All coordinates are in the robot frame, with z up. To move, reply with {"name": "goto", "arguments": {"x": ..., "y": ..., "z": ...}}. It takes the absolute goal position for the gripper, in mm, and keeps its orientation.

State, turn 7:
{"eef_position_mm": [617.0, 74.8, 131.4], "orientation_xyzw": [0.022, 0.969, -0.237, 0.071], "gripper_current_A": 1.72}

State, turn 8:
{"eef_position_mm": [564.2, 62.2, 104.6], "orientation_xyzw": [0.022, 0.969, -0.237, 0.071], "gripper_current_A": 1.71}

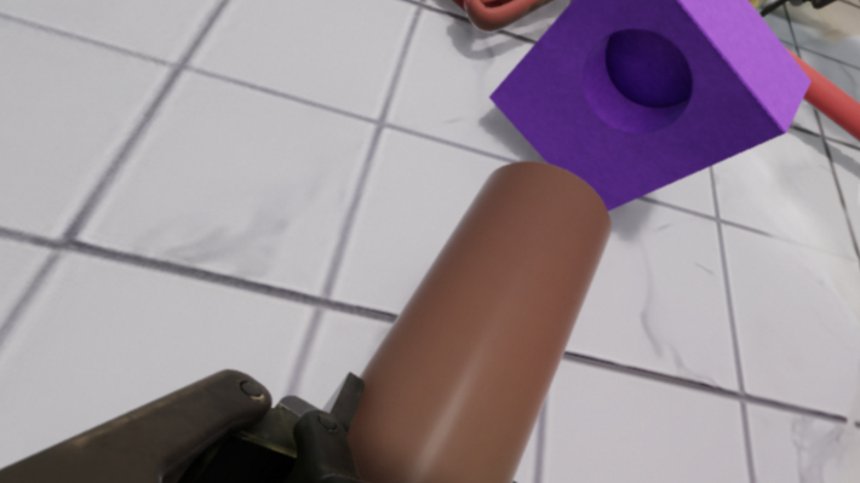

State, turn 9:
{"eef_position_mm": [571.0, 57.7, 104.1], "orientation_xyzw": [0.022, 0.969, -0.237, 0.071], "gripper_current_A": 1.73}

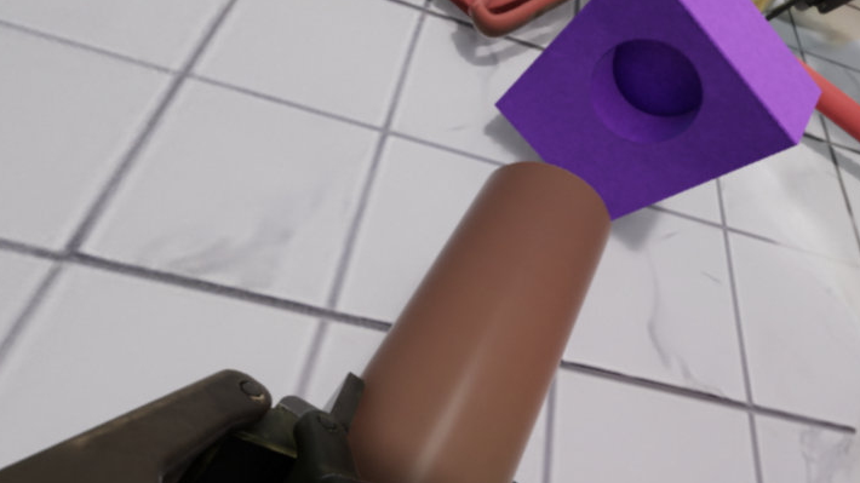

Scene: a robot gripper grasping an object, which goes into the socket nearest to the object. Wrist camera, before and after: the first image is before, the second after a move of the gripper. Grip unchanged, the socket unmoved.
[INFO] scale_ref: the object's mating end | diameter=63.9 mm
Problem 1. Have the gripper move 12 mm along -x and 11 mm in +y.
{"name": "goto", "arguments": {"x": 559.0, "y": 68.7, "z": 104.1}}
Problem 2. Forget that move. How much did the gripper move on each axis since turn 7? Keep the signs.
[-46.0, -17.1, -27.3]
